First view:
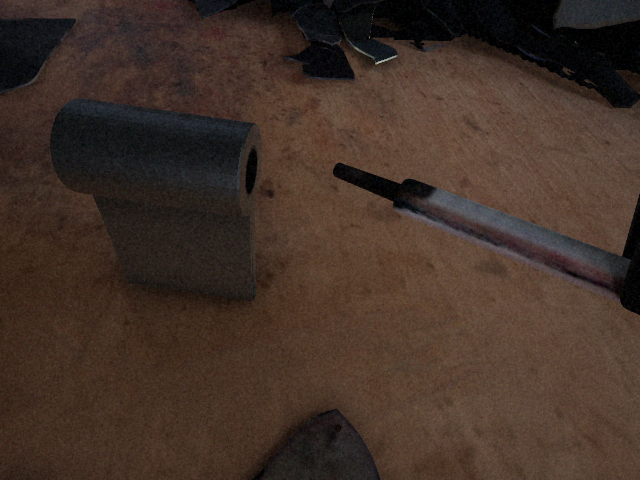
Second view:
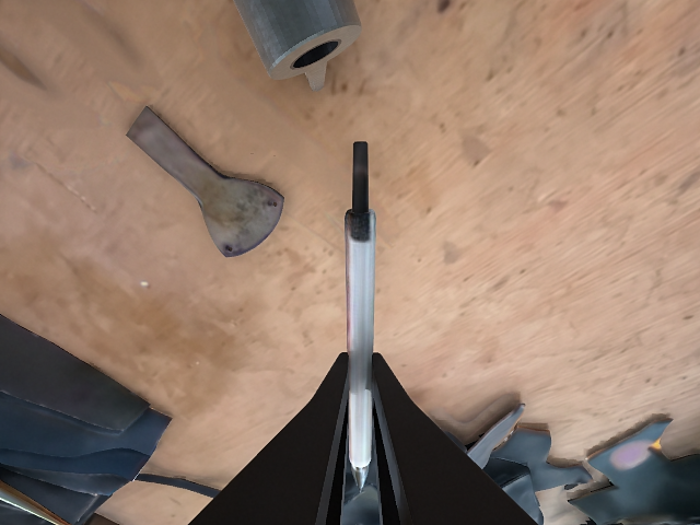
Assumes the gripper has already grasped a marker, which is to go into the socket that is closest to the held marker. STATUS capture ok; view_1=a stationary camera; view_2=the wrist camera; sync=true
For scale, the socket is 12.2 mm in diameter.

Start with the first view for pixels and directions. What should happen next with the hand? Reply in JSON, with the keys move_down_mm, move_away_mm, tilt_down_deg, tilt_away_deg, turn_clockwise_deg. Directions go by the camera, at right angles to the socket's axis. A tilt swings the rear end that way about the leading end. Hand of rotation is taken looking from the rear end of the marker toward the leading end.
{"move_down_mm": 3.9, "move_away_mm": -0.1, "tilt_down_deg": -12, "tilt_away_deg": 20, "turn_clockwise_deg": 0}
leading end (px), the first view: (335, 168)
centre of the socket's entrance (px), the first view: (251, 171)
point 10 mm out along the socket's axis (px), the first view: (288, 176)
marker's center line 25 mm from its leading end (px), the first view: (423, 203)
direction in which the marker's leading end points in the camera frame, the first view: [-0.87, -0.40, 0.30]
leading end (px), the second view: (360, 141)
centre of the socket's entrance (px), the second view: (315, 55)
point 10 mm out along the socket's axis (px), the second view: (332, 97)
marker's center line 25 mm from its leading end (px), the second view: (360, 232)
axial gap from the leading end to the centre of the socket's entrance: 2.23 cm
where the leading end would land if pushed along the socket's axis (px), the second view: (323, 47)
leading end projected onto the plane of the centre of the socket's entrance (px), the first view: (253, 157)
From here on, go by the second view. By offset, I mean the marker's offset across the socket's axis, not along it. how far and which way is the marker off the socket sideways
2.5 mm right
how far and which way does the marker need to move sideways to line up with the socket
2.5 mm left
